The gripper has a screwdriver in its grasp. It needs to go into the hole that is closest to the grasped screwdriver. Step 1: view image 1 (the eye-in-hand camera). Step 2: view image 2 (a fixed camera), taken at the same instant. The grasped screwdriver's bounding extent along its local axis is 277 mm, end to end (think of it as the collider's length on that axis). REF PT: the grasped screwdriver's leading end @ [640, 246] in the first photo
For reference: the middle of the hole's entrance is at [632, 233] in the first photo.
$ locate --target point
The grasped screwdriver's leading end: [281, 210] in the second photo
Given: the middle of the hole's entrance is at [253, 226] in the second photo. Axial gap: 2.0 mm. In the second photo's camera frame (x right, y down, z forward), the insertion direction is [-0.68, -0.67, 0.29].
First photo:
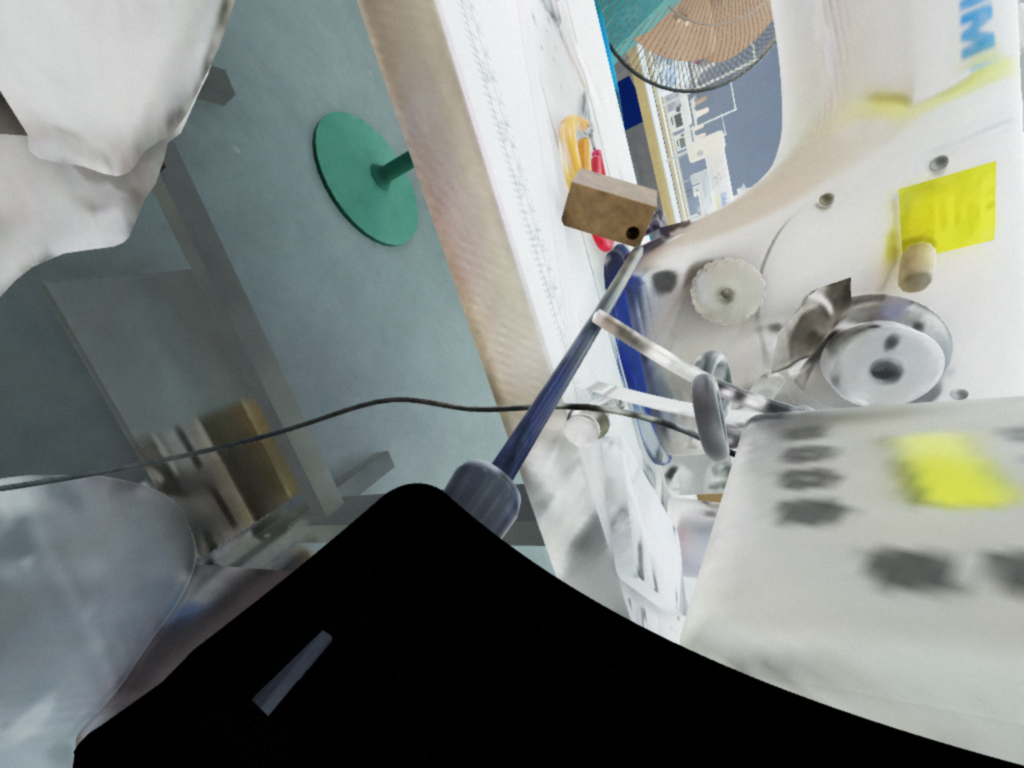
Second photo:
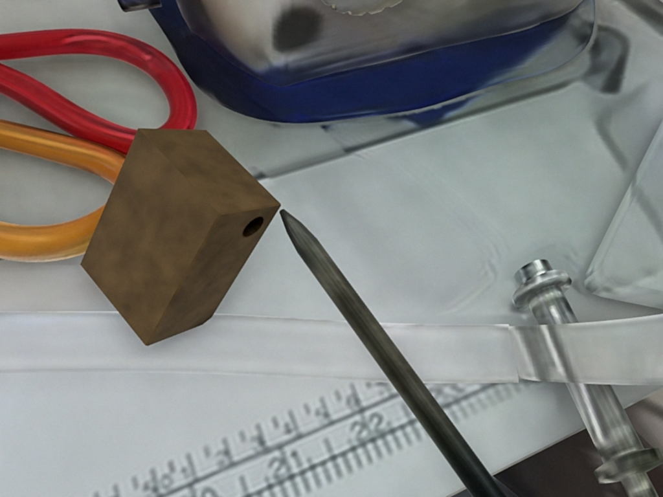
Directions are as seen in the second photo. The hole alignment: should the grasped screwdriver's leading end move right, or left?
Left
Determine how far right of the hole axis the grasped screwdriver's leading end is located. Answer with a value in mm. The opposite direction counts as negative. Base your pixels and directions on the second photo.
+8.5
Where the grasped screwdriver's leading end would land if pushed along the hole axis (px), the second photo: [276, 205]
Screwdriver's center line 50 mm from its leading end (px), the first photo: [621, 275]
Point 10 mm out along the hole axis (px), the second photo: [277, 251]
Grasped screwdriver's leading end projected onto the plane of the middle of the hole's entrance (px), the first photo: [641, 244]
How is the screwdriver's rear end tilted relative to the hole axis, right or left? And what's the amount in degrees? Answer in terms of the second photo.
Left, 9°
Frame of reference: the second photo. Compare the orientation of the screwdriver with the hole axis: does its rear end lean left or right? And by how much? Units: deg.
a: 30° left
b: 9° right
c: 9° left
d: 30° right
c
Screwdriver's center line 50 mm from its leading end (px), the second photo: [391, 366]
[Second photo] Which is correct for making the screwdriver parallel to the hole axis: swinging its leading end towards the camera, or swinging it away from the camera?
Away
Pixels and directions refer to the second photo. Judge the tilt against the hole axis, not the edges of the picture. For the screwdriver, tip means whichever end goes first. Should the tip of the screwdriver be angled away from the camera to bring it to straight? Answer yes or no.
yes
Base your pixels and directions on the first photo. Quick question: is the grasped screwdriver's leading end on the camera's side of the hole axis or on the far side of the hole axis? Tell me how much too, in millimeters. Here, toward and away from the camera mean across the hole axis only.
Far side, 6.5 mm
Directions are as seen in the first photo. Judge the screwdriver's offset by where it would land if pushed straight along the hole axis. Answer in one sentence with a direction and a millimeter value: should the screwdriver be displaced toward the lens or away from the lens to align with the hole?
It should be displaced 6.5 mm toward the lens.
